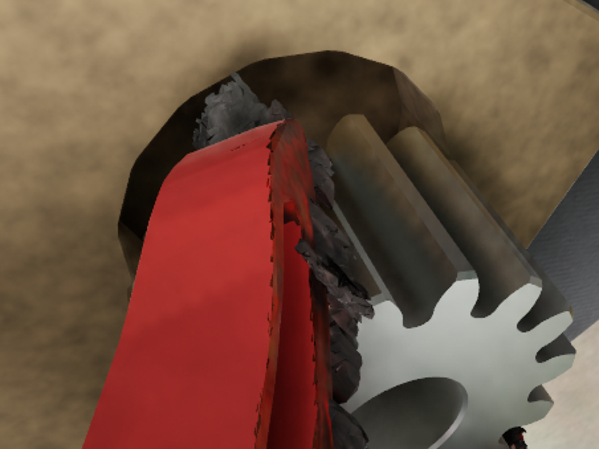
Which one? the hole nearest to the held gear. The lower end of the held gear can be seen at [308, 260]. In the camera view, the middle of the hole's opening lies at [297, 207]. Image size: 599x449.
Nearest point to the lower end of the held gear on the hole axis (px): [316, 241]
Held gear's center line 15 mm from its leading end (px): [357, 354]

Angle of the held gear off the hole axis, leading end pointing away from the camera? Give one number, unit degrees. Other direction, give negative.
-4

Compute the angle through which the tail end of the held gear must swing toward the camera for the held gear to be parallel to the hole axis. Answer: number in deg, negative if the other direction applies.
4

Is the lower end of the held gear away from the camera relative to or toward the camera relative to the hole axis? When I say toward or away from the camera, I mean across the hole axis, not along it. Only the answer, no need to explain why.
Away

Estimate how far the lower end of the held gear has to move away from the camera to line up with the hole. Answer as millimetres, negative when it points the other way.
-2.1
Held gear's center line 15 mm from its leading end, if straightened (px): [356, 347]
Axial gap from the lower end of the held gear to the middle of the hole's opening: 7.0 mm
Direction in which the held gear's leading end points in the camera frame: [-0.42, -0.60, 0.68]
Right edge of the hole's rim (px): [444, 125]
